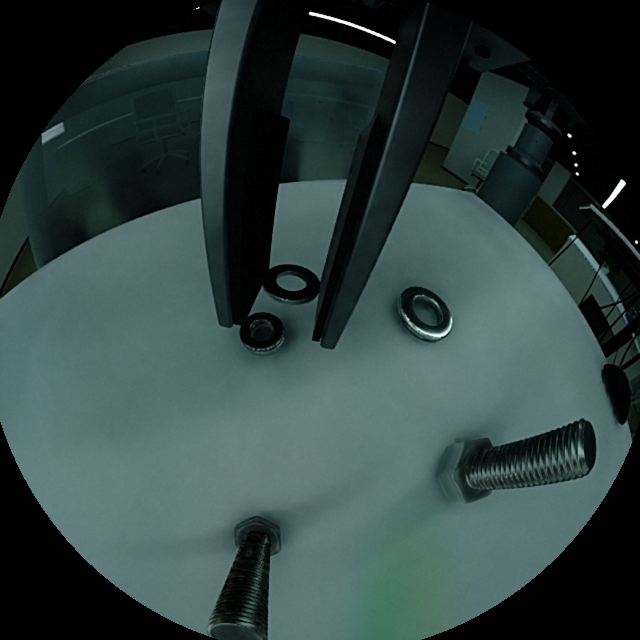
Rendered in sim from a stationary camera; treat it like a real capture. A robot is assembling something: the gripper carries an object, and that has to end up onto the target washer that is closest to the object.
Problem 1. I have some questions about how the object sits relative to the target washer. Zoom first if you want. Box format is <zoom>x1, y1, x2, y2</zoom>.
<zoom>180, 240, 330, 390</zoom>
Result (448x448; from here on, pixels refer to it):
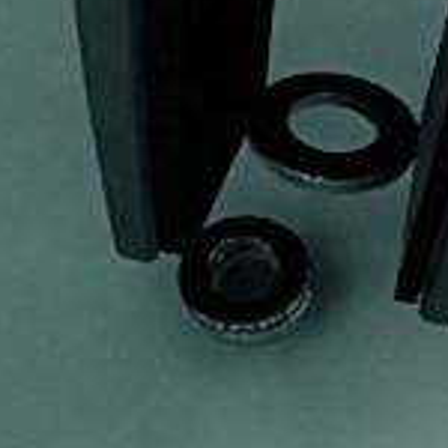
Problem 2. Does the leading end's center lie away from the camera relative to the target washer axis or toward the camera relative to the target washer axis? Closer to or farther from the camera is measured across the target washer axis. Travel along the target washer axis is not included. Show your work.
Leading end at [332, 134], target washer at [244, 269]
Gap along the axis ≈ 27.7 mm
Pushed straight on, it lands at [318, 259]
Its miss has a component of 10.4 px away from the camera
Scale that way ≈ 5.91 px/mm
Offset = 10.4 / 5.91 = 1.8 mm
Answer: away
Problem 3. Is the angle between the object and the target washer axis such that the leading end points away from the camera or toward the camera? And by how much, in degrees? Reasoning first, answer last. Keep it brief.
If it were straight, the object would be seen about 42° from end-on
It's seen about 51° from end-on
Its rear end leans 51 - 42 = 9° away from the camera, so its leading end points toward the camera
Answer: 9° toward
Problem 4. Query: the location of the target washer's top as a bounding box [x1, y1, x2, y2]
[177, 214, 311, 331]
